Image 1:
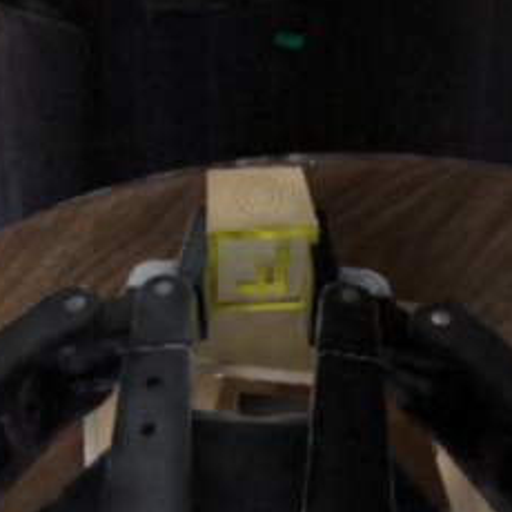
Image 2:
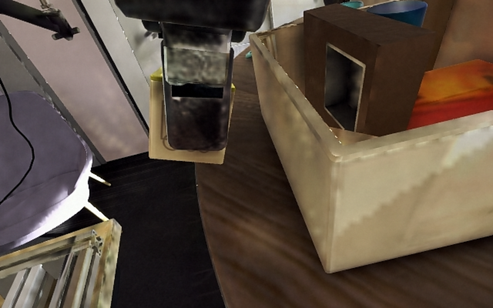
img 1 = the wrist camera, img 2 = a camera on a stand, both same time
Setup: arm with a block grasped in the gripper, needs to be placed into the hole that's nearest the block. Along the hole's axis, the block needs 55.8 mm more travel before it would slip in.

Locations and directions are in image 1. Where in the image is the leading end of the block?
(255, 273)
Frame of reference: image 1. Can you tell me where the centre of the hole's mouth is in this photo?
(278, 425)
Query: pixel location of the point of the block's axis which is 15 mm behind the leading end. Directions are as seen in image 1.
(255, 235)
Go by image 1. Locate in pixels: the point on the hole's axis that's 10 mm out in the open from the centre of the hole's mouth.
(279, 398)
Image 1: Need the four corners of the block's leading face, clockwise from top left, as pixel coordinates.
(208, 242), (294, 239), (310, 307), (208, 313)
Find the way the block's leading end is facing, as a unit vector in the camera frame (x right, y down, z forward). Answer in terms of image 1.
[0.00, 0.82, 0.57]
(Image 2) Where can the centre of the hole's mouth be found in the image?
(340, 91)
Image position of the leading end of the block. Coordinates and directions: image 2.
(225, 117)
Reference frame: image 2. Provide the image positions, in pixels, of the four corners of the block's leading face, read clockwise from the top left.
(227, 75), (236, 88), (223, 165), (218, 138)
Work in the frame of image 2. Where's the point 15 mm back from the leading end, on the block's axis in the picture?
(190, 113)
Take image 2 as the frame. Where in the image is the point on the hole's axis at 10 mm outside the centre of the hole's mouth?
(319, 96)
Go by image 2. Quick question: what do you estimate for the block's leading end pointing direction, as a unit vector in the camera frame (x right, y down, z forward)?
[0.97, 0.09, 0.24]
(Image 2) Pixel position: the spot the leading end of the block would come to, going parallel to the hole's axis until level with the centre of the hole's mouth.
(350, 87)
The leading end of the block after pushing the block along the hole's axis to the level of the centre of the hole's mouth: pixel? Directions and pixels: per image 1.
(250, 432)
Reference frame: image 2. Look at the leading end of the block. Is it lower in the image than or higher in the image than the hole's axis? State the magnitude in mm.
higher, 0.5 mm
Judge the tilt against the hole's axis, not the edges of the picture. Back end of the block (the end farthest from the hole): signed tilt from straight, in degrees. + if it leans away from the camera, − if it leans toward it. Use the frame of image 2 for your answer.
-11°
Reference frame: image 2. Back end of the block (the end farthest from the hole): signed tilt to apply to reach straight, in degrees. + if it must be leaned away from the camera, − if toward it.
11°
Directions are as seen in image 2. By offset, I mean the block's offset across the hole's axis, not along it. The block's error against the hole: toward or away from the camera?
Toward
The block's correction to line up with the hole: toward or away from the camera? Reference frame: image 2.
Away
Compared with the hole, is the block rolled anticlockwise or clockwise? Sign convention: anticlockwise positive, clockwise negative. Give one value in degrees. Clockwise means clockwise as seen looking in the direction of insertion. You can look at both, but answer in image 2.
+12
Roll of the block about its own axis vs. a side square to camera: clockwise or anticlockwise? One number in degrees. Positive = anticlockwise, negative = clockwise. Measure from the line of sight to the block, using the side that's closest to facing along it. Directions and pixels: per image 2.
-17
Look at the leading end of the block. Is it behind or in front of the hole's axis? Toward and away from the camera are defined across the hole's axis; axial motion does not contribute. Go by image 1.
in front
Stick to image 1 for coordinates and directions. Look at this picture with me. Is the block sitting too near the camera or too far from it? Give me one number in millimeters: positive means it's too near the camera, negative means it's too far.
+5.0 mm
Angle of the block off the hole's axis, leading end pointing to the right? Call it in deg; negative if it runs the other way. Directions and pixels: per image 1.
0
